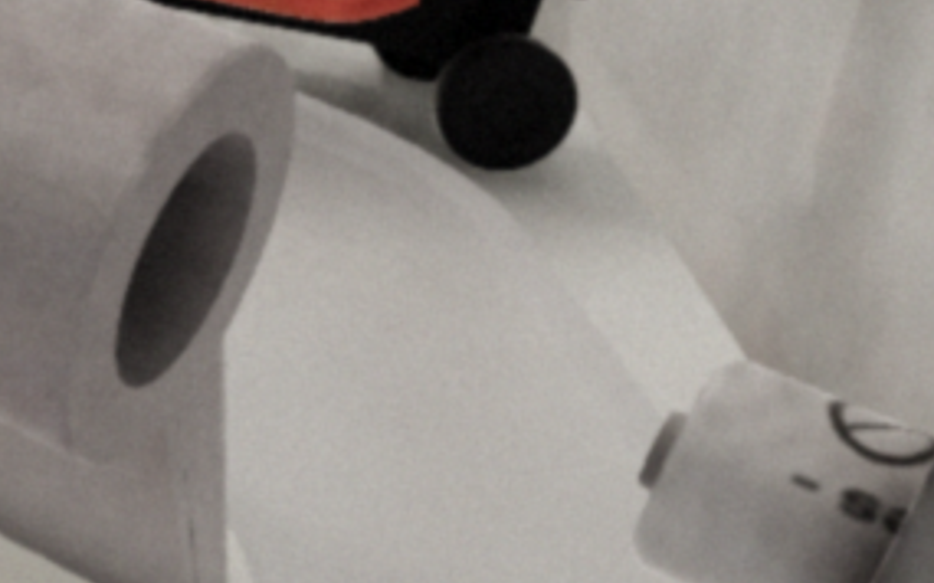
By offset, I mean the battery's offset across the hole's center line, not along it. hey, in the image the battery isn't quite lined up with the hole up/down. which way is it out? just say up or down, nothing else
up
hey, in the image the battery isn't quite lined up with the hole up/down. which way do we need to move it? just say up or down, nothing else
down
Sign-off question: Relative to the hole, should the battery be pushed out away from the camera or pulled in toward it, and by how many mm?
Out away from the camera, 5.9 mm
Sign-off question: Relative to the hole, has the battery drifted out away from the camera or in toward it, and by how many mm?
In toward the camera, 5.9 mm
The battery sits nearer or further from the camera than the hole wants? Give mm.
Nearer, 5.9 mm.
